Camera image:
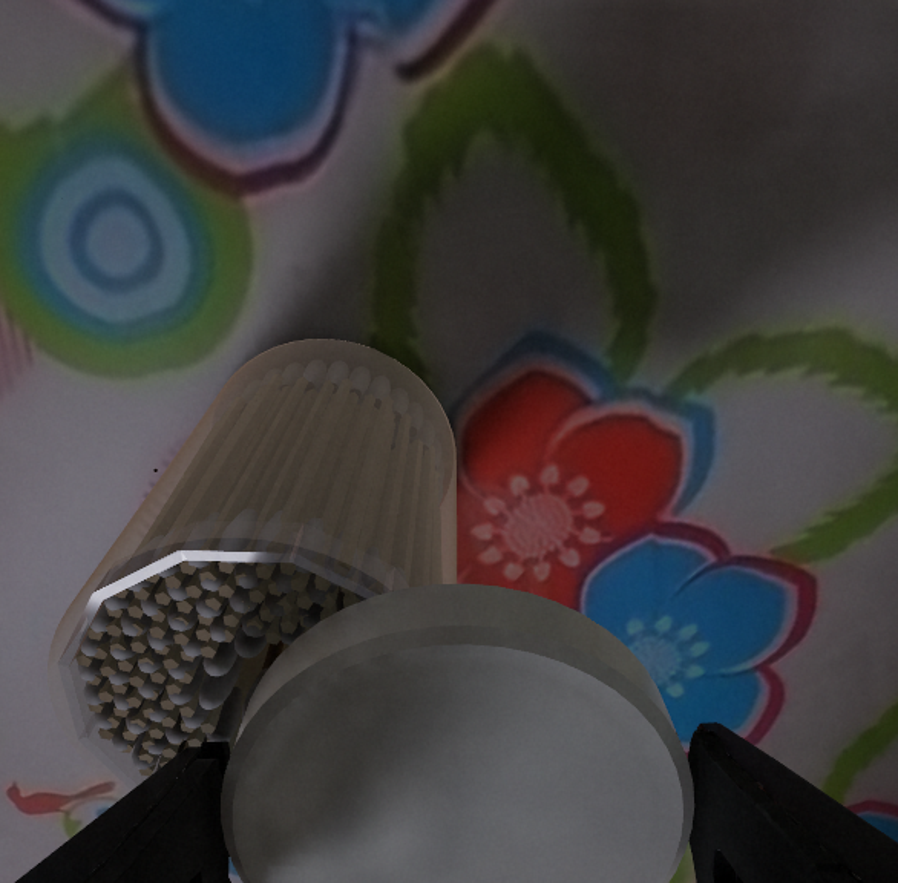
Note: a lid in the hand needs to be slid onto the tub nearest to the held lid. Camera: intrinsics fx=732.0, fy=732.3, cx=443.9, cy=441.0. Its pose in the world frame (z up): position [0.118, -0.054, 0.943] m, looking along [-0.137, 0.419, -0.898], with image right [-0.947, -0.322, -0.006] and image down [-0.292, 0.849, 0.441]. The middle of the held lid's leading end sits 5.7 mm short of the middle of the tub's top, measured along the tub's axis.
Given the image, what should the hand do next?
Swing the lid's rear end 5.3° further from the camera, pivoting on its leading end. Move the lid 27 mm to the left. Then guide it straight on.

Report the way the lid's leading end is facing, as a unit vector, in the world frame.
[-0.01, 0.09, -1.00]

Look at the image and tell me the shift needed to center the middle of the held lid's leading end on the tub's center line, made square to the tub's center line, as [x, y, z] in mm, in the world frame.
[26.6, 4.2, 0.0]

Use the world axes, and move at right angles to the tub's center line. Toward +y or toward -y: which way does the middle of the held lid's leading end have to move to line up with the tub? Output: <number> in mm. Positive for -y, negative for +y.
-4

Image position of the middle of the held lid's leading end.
(457, 770)

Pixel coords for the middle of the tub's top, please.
(255, 708)

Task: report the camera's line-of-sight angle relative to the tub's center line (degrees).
47.8°

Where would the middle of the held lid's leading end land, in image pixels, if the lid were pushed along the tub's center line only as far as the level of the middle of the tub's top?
(457, 734)
